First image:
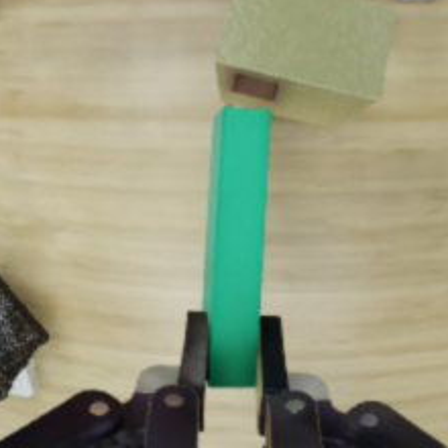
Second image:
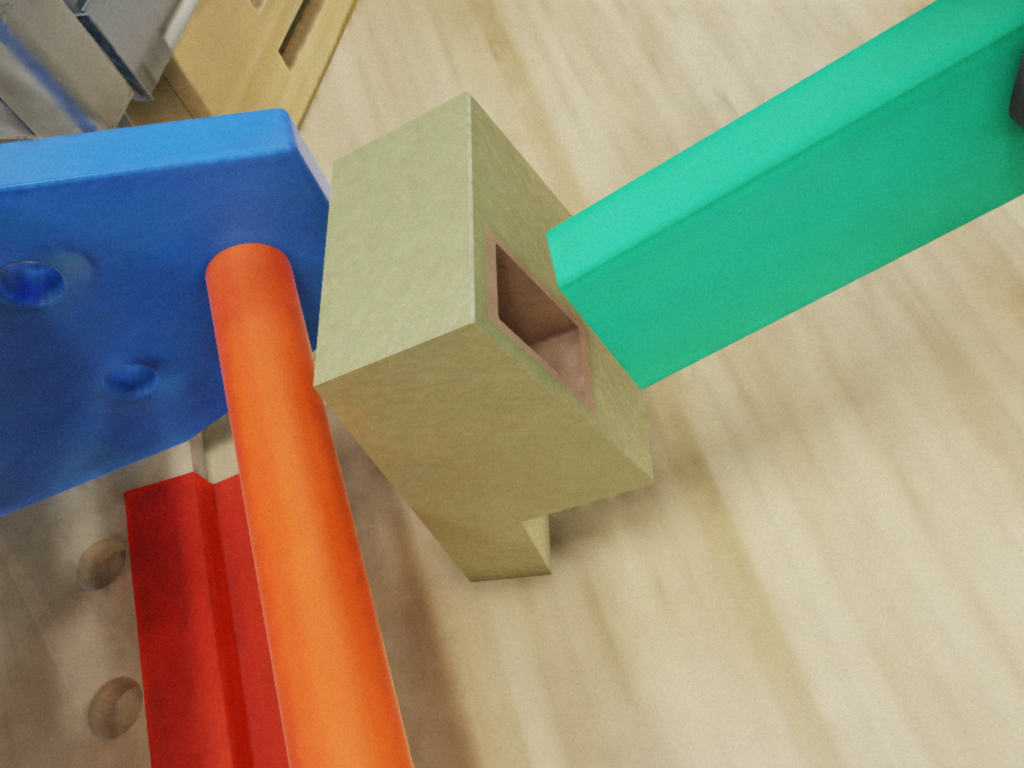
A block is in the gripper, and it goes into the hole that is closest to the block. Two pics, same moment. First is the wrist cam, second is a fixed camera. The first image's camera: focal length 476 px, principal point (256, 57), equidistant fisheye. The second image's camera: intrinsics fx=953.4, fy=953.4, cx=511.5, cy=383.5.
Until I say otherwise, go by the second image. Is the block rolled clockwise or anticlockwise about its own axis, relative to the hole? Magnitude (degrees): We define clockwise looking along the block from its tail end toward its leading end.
9° clockwise

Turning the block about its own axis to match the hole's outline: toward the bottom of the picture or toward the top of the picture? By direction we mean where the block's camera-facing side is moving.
Down

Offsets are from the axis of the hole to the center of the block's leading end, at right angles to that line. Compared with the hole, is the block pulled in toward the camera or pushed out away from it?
Pulled in

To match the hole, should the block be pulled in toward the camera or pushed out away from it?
Pushed out

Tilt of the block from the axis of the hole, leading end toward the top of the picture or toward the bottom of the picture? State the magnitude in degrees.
8° down

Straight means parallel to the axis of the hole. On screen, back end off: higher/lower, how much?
Higher, 8°

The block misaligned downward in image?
Yes

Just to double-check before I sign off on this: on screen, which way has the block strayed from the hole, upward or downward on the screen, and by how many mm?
Downward, 1.6 mm

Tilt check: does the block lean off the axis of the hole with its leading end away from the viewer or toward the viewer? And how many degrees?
7° toward

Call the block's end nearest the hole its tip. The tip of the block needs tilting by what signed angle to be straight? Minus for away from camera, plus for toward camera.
-7°

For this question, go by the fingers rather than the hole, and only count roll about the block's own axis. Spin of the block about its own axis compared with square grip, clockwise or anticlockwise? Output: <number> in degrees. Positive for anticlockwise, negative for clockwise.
-8

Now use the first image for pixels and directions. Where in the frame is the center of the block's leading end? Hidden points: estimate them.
(239, 113)

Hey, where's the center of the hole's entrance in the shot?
(253, 87)

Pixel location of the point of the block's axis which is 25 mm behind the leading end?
(235, 188)

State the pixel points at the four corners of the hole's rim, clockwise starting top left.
(230, 71), (280, 83), (272, 100), (231, 90)

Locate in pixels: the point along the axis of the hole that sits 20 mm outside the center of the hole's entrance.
(239, 144)

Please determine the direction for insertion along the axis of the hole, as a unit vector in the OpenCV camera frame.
[0.23, -0.93, 0.28]

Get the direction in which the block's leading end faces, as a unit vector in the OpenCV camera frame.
[0.05, -0.96, 0.26]

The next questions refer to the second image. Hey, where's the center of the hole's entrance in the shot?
(542, 323)

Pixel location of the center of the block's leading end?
(593, 313)

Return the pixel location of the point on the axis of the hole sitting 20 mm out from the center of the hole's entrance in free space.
(646, 283)

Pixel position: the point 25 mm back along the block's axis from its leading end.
(728, 239)

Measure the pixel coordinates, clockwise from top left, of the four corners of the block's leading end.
(544, 231), (624, 335), (641, 391), (556, 287)

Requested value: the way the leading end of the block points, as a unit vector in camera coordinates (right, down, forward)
[-0.84, 0.45, 0.31]

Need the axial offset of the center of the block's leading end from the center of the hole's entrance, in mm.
10.1

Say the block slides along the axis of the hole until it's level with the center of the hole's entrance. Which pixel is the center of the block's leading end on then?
(541, 333)

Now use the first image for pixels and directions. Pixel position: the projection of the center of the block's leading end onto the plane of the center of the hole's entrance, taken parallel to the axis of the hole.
(246, 85)

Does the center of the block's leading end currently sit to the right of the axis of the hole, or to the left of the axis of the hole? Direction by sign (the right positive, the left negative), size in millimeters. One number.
-2.4

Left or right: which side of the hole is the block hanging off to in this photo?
left
